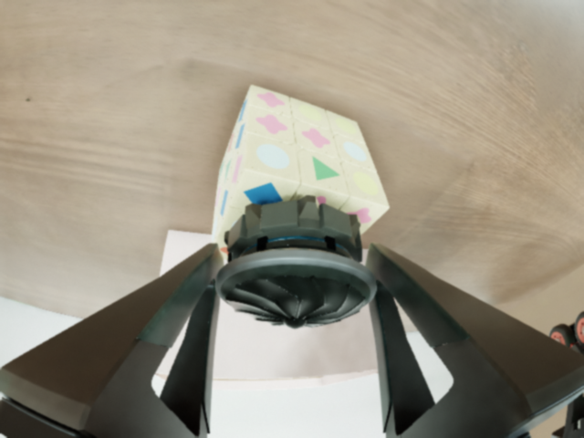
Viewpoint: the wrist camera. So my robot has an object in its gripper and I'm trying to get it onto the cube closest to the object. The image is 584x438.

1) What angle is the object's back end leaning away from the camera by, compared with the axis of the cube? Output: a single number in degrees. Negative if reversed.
0.0
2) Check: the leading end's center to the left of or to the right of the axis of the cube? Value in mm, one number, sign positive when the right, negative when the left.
0.7
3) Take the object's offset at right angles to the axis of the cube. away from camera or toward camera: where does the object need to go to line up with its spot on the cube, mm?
away from camera, 6.6 mm
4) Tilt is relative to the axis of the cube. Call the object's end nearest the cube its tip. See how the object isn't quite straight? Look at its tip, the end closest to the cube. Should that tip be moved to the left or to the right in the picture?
Left
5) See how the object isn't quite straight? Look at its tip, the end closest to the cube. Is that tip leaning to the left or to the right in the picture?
Right
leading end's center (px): [294, 239]
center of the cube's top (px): [292, 235]
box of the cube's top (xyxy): [208, 169, 391, 273]
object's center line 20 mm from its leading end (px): [295, 290]
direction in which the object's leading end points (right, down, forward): [-0.01, -0.81, 0.59]
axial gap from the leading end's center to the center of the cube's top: 5.8 mm
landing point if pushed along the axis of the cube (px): [293, 226]
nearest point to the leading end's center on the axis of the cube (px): [293, 248]
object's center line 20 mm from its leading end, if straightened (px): [299, 290]
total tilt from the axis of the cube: 3.7°
